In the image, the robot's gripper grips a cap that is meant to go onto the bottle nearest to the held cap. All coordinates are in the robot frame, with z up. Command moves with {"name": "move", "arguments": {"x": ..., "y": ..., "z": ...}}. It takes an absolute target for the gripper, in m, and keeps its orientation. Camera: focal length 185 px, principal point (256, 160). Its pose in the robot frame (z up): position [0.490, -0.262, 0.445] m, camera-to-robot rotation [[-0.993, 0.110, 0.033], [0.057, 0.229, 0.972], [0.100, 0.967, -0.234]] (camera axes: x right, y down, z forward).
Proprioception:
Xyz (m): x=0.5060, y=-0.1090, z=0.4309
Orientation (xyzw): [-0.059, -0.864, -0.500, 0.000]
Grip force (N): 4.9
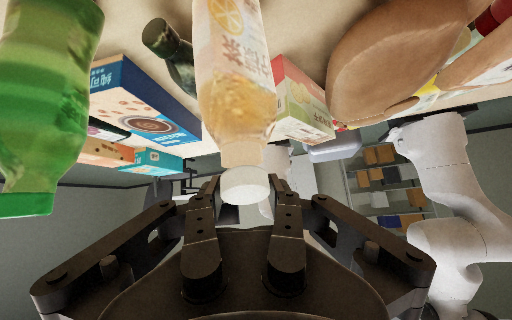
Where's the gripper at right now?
x=0.5060, y=-0.1090, z=0.4309
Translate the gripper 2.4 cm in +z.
{"name": "move", "arguments": {"x": 0.5060, "y": -0.1090, "z": 0.4549}}
